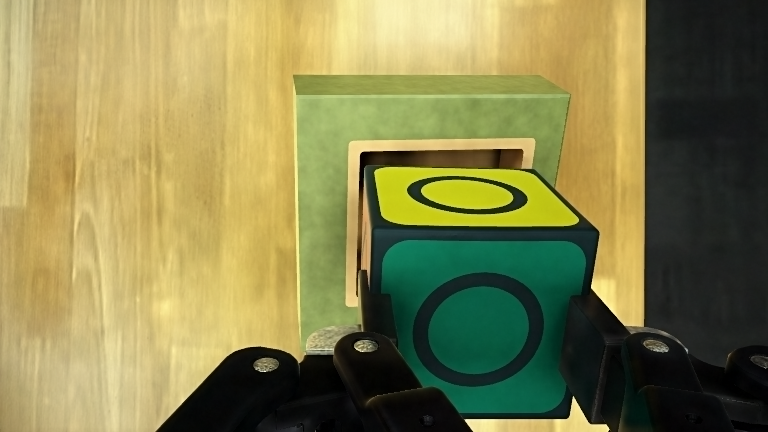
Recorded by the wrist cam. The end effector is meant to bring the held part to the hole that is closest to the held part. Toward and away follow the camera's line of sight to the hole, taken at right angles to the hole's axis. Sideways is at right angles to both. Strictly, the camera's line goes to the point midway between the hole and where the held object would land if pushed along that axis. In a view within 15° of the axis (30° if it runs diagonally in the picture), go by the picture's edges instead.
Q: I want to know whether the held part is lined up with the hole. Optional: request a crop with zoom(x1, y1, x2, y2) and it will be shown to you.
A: zoom(250, 70, 580, 400)
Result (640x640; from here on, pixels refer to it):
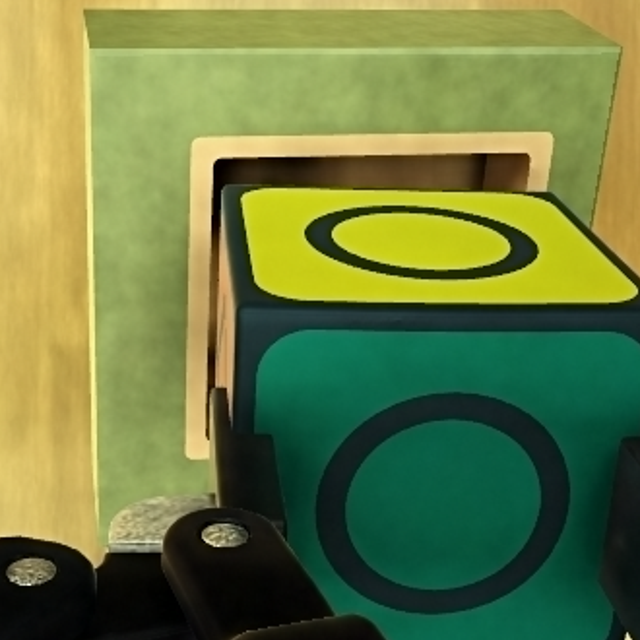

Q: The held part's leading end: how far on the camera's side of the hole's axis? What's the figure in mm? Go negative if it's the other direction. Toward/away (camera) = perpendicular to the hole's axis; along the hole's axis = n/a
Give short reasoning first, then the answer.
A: Leading end at [378, 340], hole at [363, 302]
Gap along the axis ≈ 19.2 mm
Pushed straight in, it lands at [351, 290]
Its miss has a component of 16.2 px nearer to the camera
Scale that way ≈ 4.79 px/mm
Offset = 16.2 / 4.79 = 3.4 mm
Answer: 3.4

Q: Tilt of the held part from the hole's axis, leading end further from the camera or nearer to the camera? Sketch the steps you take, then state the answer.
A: Leading end at [378, 340]
50 mm back along its center line: [435, 488]
If it were straight, that would be at [474, 521]
The difference has a component of 44.1 px nearer to the camera
At about 6.03 px/mm, that's 44.1 / 6.03 = 7.3 mm
Its rear end leans asin(7.3 / 50) = 8° that way, so its leading end points further from the camera
Answer: further

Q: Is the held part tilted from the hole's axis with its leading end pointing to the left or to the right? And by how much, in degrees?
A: right, 3 deg
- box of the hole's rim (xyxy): [205, 152, 532, 442]
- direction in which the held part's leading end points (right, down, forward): [-0.06, -0.34, 0.94]
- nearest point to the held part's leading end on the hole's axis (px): [391, 353]
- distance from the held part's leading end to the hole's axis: 3.5 mm
